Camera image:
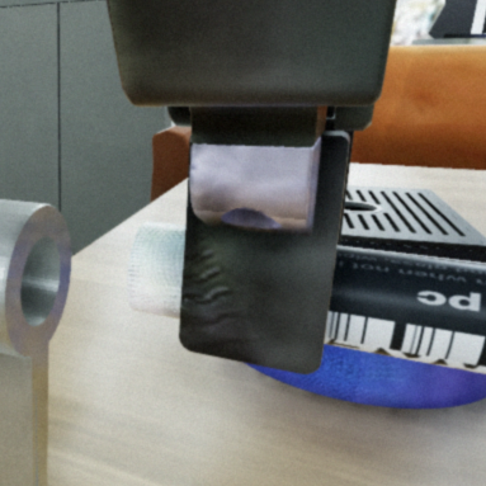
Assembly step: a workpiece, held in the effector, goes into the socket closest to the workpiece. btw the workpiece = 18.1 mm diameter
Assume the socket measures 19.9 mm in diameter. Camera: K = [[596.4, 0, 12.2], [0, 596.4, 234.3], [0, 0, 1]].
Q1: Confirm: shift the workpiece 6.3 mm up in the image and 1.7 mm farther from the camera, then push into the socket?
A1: No. That move goes the wrong way. Shift the workpiece 6.3 mm down in the image and 1.7 mm farther from the camera. Then slide it straight in.
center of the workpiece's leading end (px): [141, 265]
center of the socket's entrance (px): [41, 281]
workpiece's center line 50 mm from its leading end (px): [443, 311]
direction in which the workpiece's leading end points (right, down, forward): [-0.87, -0.12, 0.48]
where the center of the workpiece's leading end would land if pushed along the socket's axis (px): [42, 252]
